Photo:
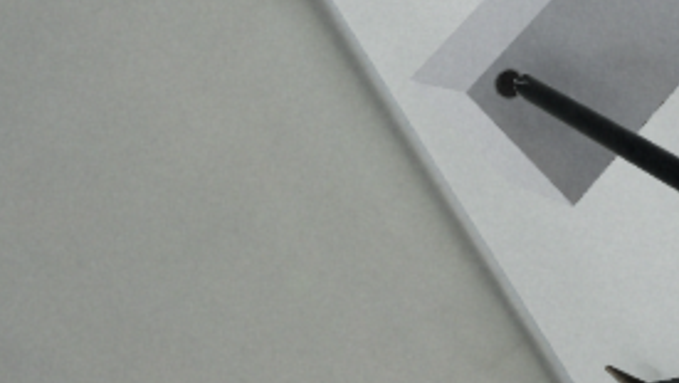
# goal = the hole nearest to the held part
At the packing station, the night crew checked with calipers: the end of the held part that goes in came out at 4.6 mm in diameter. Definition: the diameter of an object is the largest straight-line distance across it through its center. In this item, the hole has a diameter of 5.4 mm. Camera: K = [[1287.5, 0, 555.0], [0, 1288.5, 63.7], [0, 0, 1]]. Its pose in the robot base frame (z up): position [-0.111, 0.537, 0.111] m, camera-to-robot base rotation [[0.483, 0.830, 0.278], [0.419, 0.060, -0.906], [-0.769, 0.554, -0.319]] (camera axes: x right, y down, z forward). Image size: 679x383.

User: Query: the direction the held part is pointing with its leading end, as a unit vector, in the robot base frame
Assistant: [-0.18, -0.98, -0.05]
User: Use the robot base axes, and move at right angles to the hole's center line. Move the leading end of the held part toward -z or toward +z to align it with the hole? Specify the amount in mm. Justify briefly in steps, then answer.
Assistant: Move toward the bottom of the picture ≈ 0.8 mm, along [0.72, 0.00, 0.69]
Move further from the camera ≈ 3.1 mm, along [0.69, 0.00, -0.72]
z: 0.8 × 0.69 + 3.1 × -0.72 = -1.7 mm
Answer: 1.7 mm -z
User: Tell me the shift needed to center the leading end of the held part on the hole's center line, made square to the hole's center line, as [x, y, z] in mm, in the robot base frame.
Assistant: [2.7, 0.0, -1.7]
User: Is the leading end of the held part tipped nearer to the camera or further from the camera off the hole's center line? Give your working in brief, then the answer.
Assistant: Leading end at (516, 80)
30 mm back along its center line: (594, 126)
If it were straight, that would be at (587, 94)
The difference has a component of 14.2 px further from the camera
At about 5.4 px/mm, that's 14.2 / 5.4 = 2.6 mm
Its tail end leans asin(2.6 / 30) = 5° that way, so its leading end points nearer to the camera
Answer: nearer
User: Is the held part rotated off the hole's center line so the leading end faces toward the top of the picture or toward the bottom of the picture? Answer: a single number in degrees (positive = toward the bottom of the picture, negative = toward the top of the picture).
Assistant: -10
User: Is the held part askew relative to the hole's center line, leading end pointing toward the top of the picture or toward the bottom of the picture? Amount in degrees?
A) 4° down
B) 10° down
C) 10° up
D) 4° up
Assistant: C
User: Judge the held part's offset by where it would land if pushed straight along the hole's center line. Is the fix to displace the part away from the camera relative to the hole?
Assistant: Yes
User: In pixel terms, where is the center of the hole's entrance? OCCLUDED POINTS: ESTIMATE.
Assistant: (509, 83)
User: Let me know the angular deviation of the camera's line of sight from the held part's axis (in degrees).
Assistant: 30
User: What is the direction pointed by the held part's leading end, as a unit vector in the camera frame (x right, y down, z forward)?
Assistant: [-0.46, -0.24, 0.86]
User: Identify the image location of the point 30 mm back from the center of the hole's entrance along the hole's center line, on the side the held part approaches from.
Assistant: (576, 96)
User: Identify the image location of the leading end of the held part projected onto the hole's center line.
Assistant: (530, 88)
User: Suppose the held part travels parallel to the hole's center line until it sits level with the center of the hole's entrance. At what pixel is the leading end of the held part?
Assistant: (495, 77)
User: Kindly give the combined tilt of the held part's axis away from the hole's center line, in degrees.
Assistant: 11
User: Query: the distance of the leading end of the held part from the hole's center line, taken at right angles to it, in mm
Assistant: 3.2
